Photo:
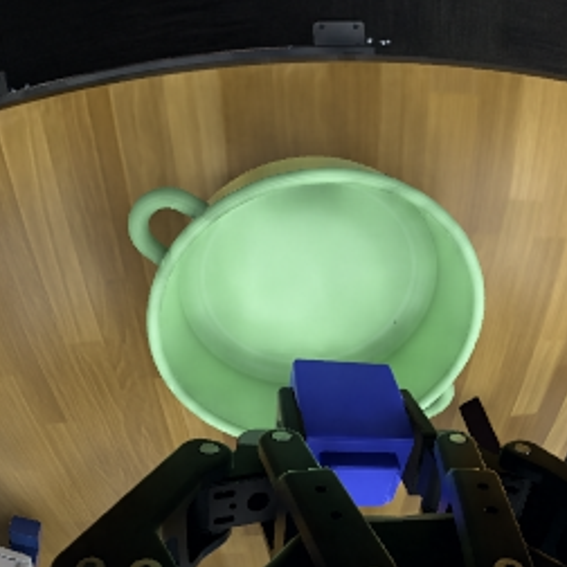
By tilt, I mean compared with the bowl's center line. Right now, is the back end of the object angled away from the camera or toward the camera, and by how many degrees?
Toward the camera, 5 degrees

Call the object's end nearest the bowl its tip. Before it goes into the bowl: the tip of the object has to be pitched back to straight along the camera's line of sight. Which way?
Toward the lens

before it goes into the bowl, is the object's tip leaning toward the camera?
no

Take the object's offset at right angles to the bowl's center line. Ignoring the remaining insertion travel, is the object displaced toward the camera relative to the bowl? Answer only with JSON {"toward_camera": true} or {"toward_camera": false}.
{"toward_camera": true}

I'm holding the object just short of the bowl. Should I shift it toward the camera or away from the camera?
I should shift it away from the camera.
